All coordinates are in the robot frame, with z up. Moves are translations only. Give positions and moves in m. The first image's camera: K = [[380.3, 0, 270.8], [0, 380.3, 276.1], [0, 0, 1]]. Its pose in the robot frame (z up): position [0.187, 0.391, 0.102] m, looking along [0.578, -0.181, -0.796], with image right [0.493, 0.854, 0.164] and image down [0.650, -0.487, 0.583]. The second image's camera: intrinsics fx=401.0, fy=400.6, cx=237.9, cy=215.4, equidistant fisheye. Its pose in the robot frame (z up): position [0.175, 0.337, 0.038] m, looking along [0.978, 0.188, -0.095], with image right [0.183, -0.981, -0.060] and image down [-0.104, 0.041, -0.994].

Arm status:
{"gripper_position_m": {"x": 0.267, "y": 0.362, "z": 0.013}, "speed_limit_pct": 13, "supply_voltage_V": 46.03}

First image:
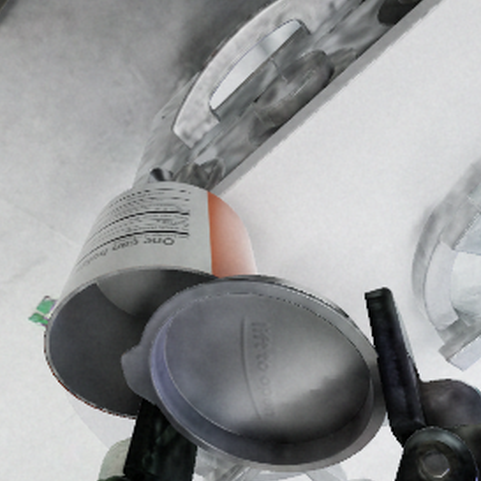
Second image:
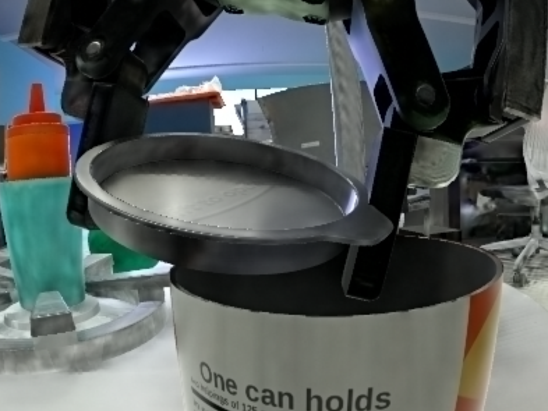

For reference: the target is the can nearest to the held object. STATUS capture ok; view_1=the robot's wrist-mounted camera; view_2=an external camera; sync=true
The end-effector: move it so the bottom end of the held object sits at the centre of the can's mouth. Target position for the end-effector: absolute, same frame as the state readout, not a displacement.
{"x": 0.254, "y": 0.337, "z": 0.001}
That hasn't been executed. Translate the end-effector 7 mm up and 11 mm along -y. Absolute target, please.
{"x": 0.267, "y": 0.351, "z": 0.020}
